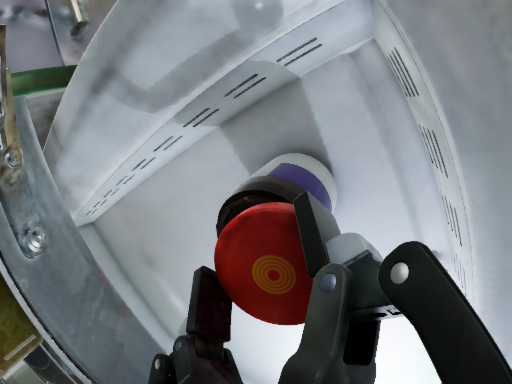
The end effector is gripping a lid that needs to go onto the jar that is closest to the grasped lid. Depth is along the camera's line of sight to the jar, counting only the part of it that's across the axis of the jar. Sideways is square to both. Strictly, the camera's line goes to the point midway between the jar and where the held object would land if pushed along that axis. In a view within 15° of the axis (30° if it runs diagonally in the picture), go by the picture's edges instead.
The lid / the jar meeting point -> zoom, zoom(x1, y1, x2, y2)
zoom(230, 90, 510, 370)
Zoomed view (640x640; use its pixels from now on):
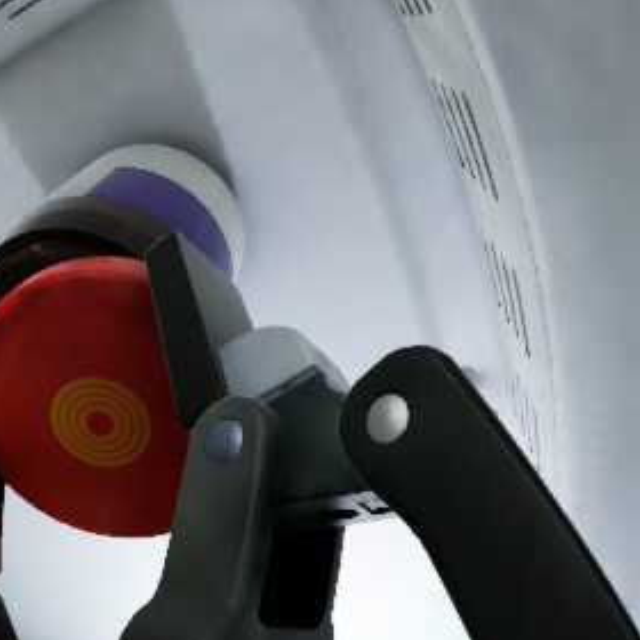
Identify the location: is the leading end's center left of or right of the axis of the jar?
Right
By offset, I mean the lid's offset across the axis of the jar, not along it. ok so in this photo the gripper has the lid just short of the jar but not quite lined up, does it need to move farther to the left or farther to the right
farther to the left
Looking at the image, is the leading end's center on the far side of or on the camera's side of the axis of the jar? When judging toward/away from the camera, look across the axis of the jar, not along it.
Camera's side
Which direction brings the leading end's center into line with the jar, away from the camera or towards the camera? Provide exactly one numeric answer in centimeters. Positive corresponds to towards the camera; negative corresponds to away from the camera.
-1.21
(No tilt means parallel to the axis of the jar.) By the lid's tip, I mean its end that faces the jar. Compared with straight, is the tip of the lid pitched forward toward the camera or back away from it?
The tip is pitched back away from the camera.
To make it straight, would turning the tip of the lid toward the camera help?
Yes
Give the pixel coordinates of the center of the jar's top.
(63,356)
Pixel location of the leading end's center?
(114,398)
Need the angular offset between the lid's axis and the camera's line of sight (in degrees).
33
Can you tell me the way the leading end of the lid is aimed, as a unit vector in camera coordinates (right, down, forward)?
[0.36, -0.21, 0.91]
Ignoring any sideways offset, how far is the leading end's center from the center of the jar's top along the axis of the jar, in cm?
1.59 cm
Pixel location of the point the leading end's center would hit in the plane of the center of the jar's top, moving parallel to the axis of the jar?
(136,359)
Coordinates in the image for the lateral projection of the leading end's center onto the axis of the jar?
(35,392)
